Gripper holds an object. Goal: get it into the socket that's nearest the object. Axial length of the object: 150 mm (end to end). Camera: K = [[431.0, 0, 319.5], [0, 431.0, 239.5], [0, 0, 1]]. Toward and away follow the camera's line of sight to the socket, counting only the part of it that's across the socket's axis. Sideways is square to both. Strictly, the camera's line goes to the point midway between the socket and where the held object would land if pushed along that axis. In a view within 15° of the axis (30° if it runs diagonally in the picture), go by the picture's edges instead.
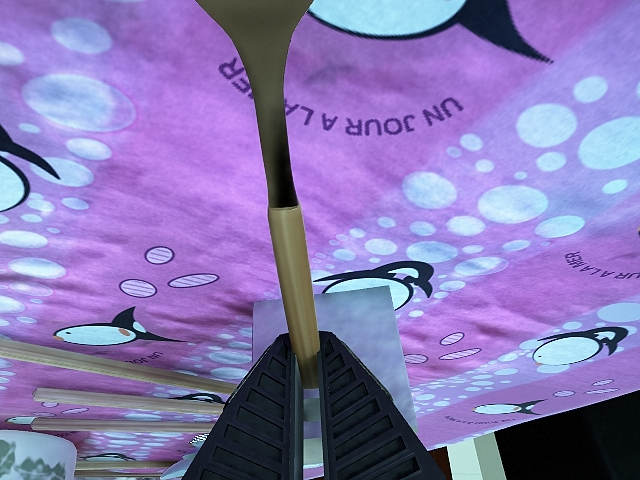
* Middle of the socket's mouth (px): (312, 409)
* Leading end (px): (312, 384)
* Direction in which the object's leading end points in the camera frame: [0.05, 0.65, 0.76]
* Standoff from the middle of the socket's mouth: 25.6 mm
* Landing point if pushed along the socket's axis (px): (322, 407)
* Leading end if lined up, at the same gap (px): (300, 386)
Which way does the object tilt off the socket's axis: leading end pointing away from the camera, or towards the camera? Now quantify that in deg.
1° towards
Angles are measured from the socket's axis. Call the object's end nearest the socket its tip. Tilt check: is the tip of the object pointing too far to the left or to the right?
left
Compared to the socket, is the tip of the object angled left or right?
Left.
